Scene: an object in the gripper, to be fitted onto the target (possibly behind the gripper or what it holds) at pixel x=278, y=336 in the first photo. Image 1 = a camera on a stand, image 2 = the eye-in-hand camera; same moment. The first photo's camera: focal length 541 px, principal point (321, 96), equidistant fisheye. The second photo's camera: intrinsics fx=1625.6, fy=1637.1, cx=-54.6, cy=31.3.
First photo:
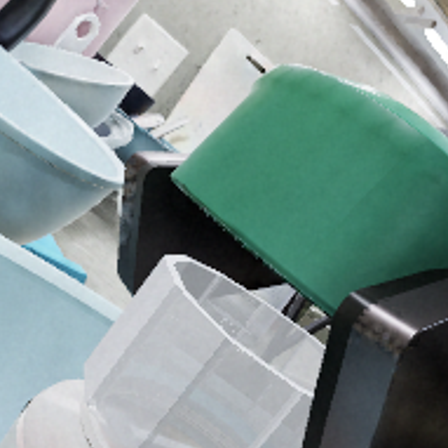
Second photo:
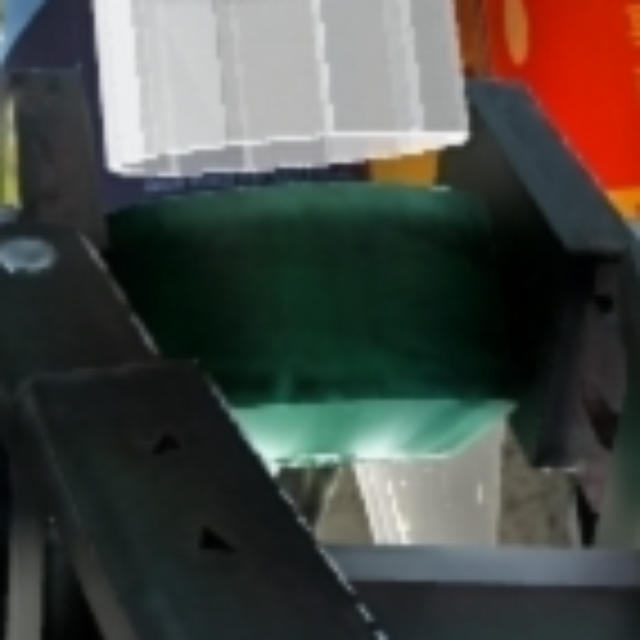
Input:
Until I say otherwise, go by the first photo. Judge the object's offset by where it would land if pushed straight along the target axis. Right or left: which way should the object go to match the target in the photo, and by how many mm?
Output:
Right, 2.6 mm
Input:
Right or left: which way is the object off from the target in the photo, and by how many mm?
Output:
Left, 2.6 mm
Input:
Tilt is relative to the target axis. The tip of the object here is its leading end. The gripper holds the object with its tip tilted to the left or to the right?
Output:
The tip is tilted to the left.
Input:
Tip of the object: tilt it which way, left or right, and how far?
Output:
4° to the right
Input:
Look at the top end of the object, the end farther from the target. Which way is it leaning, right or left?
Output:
Right
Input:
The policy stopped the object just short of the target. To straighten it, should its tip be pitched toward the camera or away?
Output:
Its tip should be pitched away from the camera.
